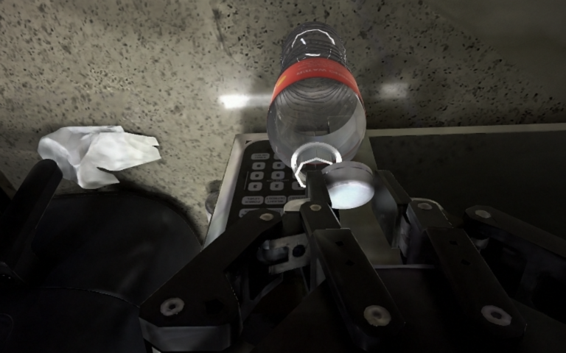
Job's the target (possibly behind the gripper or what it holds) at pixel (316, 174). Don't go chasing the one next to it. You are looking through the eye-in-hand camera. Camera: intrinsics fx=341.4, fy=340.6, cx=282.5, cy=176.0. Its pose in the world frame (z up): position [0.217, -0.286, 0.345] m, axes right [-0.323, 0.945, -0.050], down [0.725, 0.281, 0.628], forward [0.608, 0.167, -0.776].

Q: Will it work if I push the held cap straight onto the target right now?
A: Not yet. Swing the held cap's back end 17.5° closer to the camera, pivoting on its leading end. Move the held cap 14.4 mm left and 5.0 mm farther from the camera. Then slide it straight on.

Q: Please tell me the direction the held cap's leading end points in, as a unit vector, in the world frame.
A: [-0.25, -0.16, -0.95]

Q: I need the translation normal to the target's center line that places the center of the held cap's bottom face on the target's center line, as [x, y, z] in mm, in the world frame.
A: [11.1, -10.4, 0.0]

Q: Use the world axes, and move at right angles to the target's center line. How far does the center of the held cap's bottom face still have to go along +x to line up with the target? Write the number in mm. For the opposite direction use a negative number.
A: +11.1

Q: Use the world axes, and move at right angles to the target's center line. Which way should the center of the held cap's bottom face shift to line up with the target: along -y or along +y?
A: -y

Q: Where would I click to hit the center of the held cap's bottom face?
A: x=344, y=176

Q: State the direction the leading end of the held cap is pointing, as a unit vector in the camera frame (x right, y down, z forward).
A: [-0.02, -0.83, 0.56]

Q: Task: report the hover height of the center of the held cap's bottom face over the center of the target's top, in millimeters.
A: 10.0 mm

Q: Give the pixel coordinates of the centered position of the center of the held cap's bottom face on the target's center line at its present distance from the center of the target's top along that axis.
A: x=316, y=186

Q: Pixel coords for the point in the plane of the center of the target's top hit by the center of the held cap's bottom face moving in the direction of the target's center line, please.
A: x=342, y=165

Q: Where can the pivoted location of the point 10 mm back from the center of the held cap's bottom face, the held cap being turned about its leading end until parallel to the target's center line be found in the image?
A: x=346, y=189
